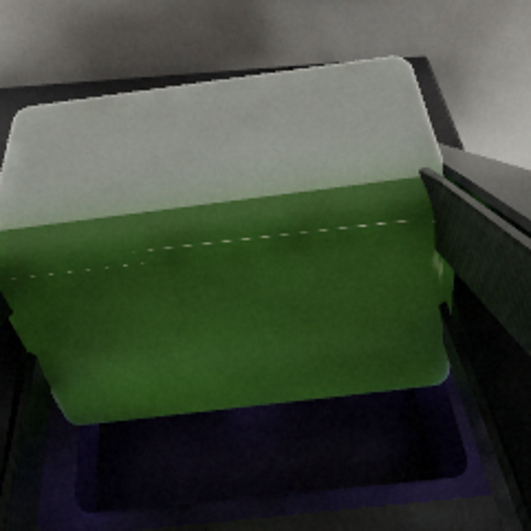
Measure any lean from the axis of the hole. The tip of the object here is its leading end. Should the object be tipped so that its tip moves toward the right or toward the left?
Its tip should move toward the left.
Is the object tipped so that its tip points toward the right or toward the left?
Its tip points toward the right.
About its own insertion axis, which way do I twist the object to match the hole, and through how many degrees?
Counterclockwise, through 2 degrees.
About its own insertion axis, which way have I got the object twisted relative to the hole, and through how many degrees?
Clockwise, through 2 degrees.
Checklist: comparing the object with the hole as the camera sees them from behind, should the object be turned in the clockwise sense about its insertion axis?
No
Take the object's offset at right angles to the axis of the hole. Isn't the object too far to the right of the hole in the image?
No
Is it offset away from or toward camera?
Away
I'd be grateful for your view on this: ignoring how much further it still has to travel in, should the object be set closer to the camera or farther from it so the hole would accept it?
closer
